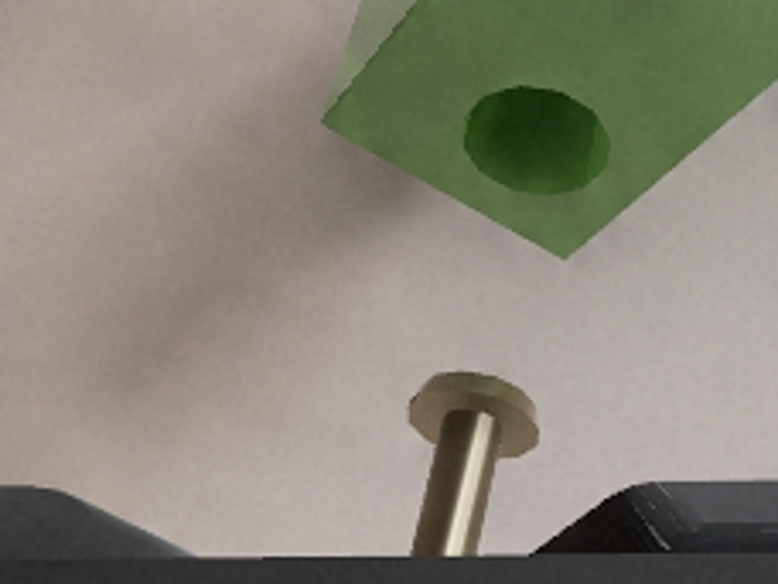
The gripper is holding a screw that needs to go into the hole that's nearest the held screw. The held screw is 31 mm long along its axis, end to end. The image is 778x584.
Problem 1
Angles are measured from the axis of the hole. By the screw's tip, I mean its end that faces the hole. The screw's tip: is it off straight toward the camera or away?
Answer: Toward, by 5°.
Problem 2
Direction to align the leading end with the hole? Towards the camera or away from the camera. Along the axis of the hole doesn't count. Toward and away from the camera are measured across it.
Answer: Away
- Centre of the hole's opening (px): (535,142)
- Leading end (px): (480,392)
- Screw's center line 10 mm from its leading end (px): (454,507)
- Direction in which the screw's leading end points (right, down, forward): [0.22, -0.84, 0.50]
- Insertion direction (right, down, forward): [0.21, -0.79, 0.57]
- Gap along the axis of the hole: 29 mm
